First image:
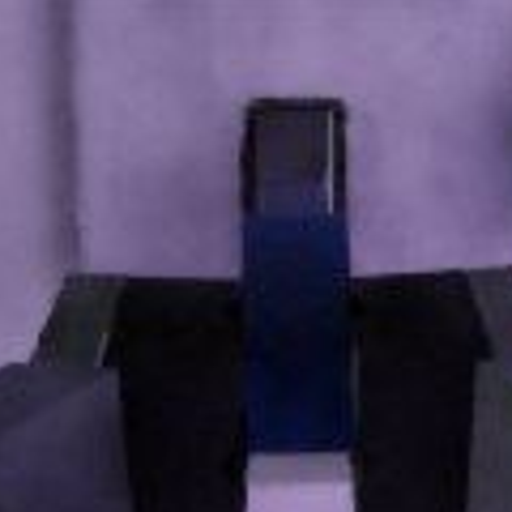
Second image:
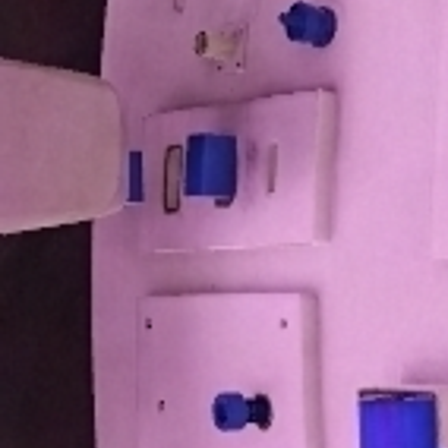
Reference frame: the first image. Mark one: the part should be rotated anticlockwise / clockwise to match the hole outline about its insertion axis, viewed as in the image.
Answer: clockwise

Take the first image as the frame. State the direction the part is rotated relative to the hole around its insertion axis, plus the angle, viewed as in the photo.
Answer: counterclockwise, 3°

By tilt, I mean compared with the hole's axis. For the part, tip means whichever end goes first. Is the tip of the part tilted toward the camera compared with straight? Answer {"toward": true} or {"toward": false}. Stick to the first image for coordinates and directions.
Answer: {"toward": true}
